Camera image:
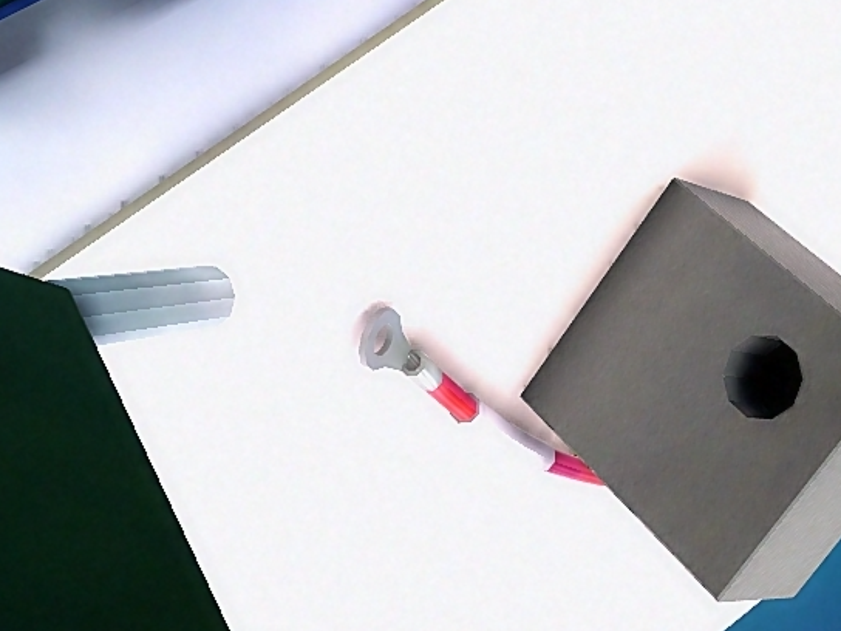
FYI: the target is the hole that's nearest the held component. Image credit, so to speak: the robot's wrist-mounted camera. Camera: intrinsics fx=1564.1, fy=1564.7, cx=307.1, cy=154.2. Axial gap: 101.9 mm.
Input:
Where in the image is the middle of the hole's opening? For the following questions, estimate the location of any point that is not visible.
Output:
(761, 376)
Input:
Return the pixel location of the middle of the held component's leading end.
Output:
(215, 295)
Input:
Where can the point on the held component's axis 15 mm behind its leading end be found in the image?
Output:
(111, 308)
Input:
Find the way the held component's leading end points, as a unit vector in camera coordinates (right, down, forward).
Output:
[0.50, 0.01, 0.87]
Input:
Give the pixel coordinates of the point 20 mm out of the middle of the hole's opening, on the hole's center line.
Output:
(687, 365)
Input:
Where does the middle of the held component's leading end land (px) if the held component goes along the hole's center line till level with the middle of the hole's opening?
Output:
(758, 377)
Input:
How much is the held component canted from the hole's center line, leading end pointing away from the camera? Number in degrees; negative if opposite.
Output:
14
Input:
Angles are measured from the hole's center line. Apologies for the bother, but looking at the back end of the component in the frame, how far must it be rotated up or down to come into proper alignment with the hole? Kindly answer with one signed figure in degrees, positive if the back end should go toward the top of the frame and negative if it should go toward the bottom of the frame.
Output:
+9°
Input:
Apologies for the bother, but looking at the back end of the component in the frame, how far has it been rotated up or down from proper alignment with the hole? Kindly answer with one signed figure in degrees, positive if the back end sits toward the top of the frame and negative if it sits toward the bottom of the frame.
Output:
-9°
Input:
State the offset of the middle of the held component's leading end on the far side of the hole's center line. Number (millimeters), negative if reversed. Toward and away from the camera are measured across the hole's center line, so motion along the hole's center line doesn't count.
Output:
0.4
